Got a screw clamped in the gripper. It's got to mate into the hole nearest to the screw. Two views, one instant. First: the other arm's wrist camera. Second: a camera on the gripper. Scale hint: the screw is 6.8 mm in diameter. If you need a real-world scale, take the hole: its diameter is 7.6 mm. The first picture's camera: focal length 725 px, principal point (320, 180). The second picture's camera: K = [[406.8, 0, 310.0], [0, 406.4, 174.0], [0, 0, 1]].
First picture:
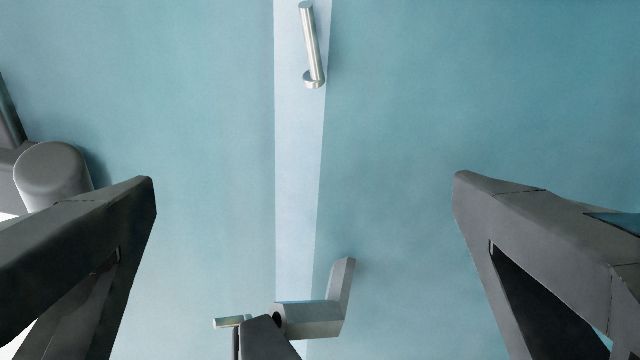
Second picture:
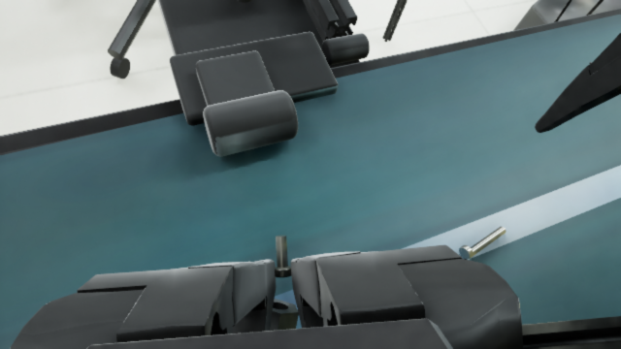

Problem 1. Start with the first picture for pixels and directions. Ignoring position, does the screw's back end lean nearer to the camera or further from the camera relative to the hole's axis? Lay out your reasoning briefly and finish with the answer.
If it were straight, the screw would be seen about 61° from end-on
It's seen about 75° from end-on
Its back end leans 75 - 61 = 14° further from the camera, so its leading end points nearer to the camera
Answer: Further
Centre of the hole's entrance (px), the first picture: (276, 321)
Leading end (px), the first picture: (251, 322)
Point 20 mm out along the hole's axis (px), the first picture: (230, 324)
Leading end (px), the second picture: (283, 275)
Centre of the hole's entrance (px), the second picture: (278, 305)
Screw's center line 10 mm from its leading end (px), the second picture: (281, 247)
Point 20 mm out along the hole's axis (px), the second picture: (288, 250)
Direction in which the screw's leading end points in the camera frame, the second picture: [0.05, 1.00, 0.00]
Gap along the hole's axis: 10.9 mm
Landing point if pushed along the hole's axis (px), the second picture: (277, 305)
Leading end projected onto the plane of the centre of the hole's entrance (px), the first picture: (276, 321)

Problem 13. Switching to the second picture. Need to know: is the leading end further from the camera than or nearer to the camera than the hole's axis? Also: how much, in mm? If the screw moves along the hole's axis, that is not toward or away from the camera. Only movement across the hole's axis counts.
0.1 mm further
